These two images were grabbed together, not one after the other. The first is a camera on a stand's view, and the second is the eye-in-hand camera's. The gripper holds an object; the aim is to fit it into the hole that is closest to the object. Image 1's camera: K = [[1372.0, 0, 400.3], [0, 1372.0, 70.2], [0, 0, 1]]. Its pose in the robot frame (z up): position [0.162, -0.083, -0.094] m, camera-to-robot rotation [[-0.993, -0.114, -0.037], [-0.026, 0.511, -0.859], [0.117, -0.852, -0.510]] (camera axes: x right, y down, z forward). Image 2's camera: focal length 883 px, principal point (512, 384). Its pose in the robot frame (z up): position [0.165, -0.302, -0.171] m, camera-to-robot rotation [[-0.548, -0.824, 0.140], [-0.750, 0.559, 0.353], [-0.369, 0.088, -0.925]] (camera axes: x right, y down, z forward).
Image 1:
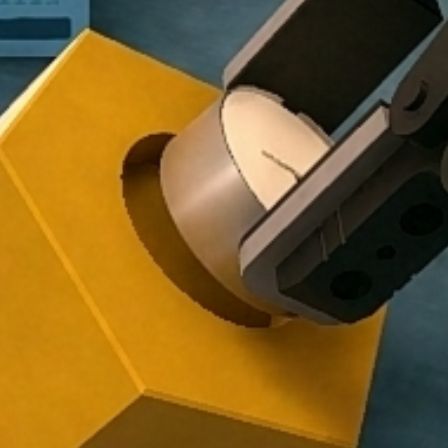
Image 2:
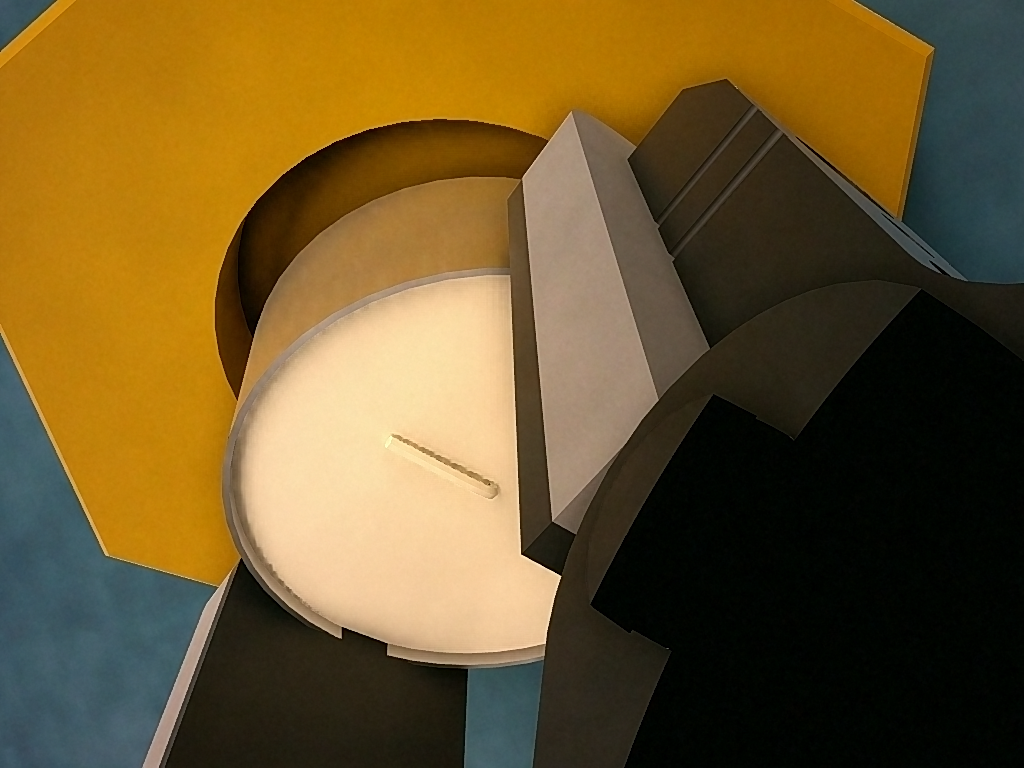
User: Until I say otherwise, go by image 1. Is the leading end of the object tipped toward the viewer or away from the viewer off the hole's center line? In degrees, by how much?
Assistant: toward, 3.5°

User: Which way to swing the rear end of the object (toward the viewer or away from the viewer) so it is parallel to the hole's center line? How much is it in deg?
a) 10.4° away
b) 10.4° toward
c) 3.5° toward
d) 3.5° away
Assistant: c

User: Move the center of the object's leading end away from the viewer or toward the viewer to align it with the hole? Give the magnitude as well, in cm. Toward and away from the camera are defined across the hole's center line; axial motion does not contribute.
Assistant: toward, 0.2 cm

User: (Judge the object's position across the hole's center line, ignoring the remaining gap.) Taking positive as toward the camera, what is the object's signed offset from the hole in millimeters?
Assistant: -2 mm
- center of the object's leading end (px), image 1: (241, 224)
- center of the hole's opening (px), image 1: (217, 227)
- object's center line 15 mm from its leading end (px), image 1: (303, 174)
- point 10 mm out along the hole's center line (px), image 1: (254, 194)
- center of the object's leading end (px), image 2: (478, 383)
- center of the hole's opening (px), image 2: (450, 347)
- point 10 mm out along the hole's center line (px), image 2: (448, 415)
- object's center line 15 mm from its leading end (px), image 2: (493, 501)
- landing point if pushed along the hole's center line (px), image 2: (477, 364)
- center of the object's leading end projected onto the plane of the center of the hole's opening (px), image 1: (230, 234)

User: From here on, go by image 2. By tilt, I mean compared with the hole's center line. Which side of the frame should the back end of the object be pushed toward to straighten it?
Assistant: Left

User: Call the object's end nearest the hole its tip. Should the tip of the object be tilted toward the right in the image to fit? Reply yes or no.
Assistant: yes

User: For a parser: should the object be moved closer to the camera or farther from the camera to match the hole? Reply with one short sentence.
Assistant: It should be moved closer to the camera.

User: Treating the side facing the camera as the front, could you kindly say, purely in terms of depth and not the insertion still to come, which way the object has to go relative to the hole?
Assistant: Toward the front
